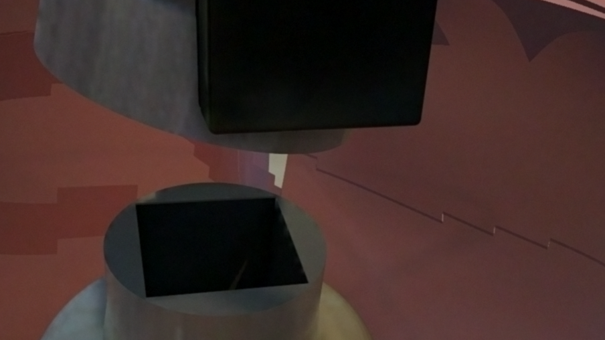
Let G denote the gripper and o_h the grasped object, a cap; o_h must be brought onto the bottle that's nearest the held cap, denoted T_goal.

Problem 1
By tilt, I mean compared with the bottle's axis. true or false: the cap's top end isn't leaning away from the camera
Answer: false
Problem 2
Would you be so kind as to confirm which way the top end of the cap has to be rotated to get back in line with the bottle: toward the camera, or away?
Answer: Toward
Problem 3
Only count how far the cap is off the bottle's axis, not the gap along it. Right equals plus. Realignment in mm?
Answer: 2 mm
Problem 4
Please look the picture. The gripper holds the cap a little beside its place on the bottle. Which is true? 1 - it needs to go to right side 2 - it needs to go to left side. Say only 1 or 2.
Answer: 1
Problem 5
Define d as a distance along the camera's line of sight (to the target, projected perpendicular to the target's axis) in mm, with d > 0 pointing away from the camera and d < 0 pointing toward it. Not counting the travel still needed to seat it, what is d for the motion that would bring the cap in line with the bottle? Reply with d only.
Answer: -2
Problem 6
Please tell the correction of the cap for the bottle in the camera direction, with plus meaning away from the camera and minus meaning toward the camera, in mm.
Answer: -2 mm
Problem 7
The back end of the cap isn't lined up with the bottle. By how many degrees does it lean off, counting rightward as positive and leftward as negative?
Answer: +13°
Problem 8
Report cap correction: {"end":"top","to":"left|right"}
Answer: {"end":"top","to":"left"}
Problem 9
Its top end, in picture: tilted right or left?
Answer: right
